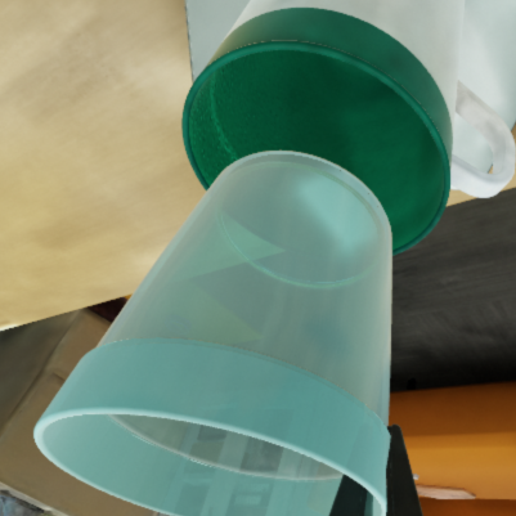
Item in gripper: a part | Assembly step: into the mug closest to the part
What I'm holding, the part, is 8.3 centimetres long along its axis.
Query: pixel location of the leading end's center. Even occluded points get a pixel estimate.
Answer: (302, 226)
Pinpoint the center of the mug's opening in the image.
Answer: (316, 177)
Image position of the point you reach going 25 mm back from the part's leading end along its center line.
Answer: (282, 288)
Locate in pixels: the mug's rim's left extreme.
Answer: (186, 127)
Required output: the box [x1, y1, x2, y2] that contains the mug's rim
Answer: [188, 50, 444, 259]
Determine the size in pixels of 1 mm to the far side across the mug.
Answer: 2.6
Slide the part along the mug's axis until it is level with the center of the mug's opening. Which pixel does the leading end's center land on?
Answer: (305, 218)
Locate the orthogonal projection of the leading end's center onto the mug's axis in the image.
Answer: (313, 185)
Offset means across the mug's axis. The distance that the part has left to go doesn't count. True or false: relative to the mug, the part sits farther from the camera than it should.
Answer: True
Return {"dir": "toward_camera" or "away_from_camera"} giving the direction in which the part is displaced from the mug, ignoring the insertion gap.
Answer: {"dir": "away_from_camera"}
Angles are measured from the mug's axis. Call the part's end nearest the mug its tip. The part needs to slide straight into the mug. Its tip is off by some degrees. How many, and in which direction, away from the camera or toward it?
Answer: 4 degrees, away from the camera.
